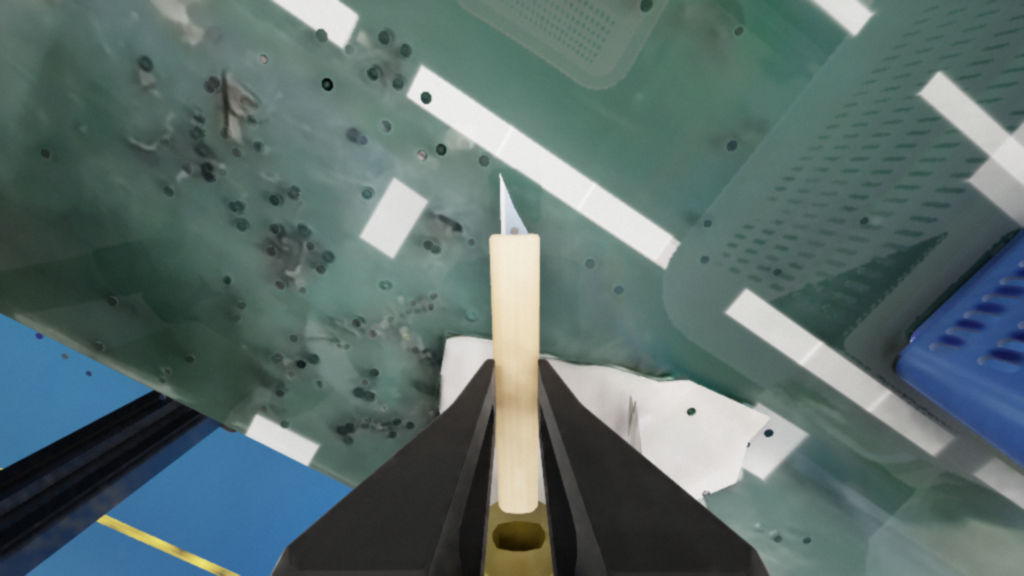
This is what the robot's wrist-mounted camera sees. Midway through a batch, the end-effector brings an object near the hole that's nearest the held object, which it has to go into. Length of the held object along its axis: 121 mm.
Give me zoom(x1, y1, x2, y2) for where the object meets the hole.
zoom(400, 340, 610, 550)
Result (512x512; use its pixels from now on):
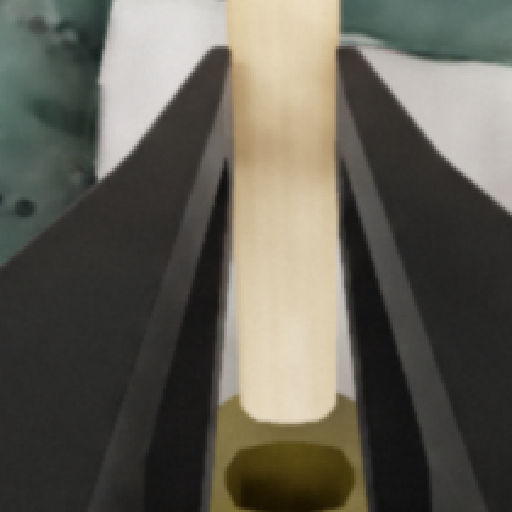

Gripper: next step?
It's lined up and straight, so guide it straight in.
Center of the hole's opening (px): (289, 476)
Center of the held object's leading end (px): (288, 408)
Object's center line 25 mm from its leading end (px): (286, 273)
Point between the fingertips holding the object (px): (283, 80)
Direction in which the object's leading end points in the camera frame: [0.02, 0.97, 0.25]
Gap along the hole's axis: 0.0118 m
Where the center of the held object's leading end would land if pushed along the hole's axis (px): (289, 467)
